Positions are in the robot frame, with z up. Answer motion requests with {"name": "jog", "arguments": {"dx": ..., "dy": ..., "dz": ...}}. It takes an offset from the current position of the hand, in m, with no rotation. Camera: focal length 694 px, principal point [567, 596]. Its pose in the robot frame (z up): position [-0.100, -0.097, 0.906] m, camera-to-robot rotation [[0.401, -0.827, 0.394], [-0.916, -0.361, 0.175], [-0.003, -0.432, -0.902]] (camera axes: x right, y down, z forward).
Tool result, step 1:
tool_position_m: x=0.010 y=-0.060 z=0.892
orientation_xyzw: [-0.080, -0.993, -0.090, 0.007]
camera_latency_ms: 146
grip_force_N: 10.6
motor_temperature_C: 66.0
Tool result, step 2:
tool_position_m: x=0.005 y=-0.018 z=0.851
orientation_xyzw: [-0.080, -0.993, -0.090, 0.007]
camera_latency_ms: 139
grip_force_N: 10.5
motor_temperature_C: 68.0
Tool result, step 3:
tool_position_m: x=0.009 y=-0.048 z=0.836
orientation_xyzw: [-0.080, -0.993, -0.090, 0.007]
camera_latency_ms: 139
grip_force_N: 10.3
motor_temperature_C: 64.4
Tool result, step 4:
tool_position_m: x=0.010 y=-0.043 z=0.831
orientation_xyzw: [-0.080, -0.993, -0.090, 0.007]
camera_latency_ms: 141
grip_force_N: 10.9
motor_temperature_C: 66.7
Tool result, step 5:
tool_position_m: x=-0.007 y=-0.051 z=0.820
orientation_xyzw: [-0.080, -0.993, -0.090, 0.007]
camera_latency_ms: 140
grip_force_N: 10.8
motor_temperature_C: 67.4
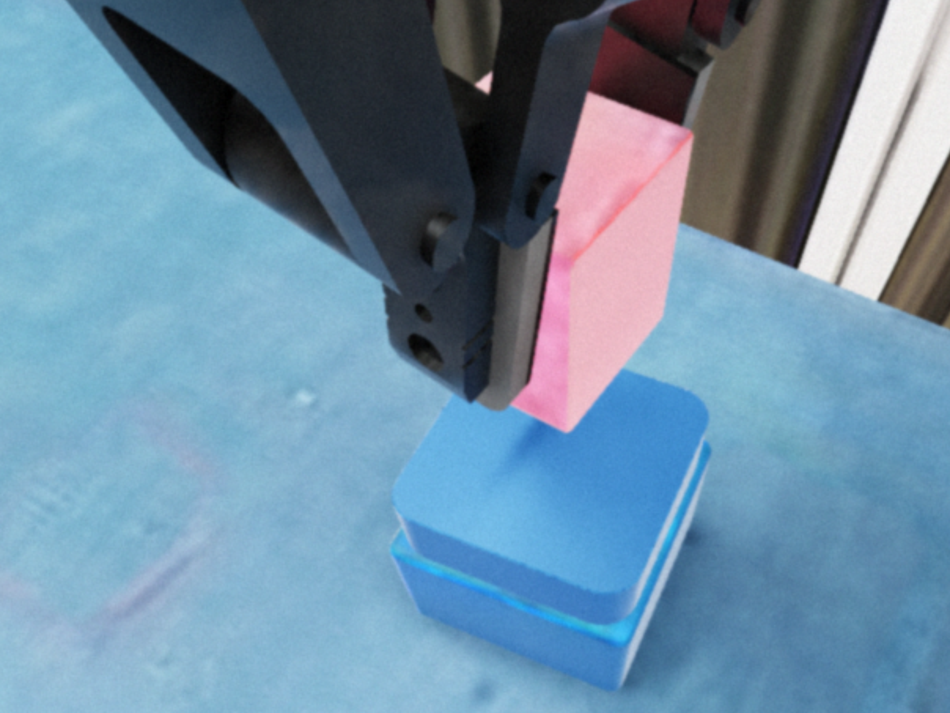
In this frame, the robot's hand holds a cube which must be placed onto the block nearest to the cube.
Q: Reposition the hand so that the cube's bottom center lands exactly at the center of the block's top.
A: {"name": "jog", "arguments": {"dx": -0.001, "dy": -0.003, "dz": -0.032}}
